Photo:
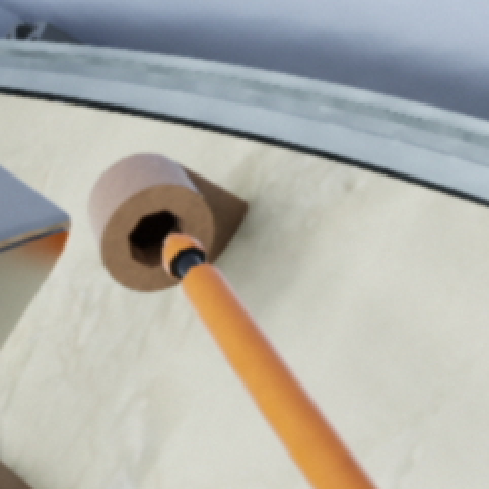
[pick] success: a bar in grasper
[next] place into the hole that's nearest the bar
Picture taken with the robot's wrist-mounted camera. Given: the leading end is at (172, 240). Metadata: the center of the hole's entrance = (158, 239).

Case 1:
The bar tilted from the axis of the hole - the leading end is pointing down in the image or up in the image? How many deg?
9° up
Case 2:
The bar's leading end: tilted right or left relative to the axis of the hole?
left
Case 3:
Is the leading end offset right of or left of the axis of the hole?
right
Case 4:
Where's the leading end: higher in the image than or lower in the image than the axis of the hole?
higher
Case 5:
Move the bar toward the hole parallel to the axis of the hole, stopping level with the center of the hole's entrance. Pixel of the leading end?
(164, 226)
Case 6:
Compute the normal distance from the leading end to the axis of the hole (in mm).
3.7
